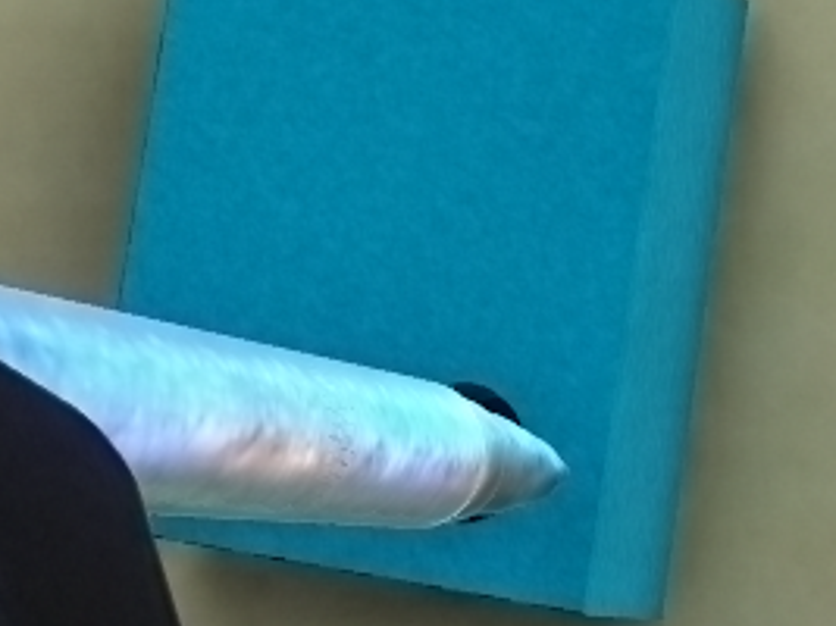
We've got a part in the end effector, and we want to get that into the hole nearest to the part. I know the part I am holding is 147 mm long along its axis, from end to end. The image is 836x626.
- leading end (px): [563, 474]
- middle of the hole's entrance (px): [459, 453]
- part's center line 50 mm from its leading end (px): [298, 428]
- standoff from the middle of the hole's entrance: 1.3 mm
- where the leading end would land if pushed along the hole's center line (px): [568, 476]
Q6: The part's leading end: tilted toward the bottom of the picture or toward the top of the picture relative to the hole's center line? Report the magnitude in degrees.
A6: up, 1°
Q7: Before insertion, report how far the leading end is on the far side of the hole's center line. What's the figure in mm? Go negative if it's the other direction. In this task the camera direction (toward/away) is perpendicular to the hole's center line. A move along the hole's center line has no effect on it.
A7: -8.6
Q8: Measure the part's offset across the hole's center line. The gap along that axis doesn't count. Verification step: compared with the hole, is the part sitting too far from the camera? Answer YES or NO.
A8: NO
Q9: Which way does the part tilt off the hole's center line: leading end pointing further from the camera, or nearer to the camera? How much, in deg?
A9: further, 1°
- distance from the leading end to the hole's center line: 8.6 mm
